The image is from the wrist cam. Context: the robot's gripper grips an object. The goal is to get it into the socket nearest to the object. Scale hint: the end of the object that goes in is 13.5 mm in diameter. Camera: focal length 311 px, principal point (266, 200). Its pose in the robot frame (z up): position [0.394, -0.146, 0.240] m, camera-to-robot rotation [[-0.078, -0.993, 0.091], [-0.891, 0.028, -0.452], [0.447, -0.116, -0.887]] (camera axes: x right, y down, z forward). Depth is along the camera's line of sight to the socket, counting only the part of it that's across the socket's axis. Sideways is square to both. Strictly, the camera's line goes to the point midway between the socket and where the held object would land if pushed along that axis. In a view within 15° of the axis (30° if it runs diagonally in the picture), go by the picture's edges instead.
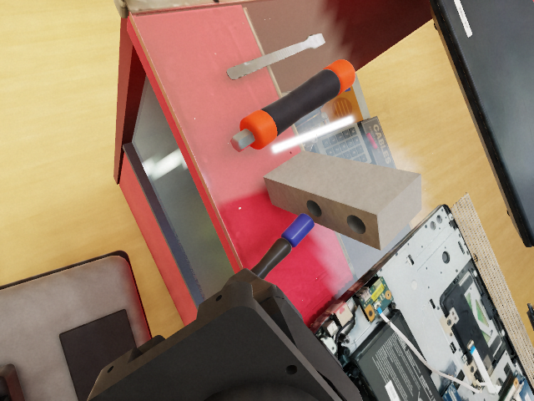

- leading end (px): (308, 219)
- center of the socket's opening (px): (314, 208)
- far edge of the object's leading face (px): (304, 221)
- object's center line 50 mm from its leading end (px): (261, 270)
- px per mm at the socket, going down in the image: 1.4
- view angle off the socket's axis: 58.0 deg
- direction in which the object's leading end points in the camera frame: [0.66, -0.65, 0.38]
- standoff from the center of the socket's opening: 7 mm
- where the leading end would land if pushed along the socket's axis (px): (314, 213)
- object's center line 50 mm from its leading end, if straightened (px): (255, 260)

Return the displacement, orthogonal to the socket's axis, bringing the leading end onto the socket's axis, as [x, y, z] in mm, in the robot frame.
[3.6, 2.0, 2.3]

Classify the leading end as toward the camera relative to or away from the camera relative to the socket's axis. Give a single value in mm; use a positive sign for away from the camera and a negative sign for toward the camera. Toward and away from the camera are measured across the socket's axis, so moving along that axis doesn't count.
3

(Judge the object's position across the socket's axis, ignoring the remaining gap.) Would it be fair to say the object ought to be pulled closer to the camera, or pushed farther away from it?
pulled

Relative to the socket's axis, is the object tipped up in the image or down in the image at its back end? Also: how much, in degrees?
down, 8.4 deg

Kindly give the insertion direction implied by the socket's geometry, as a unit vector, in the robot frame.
[0.50, -0.87, 0.00]

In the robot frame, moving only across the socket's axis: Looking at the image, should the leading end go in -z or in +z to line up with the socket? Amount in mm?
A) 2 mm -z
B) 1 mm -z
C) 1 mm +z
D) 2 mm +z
D

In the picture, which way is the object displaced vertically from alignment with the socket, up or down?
Down

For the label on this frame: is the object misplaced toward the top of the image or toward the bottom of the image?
Bottom

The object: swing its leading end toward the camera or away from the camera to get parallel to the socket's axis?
away

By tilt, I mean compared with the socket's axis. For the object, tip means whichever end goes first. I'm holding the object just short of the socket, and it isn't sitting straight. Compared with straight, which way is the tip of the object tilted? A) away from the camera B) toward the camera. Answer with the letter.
B
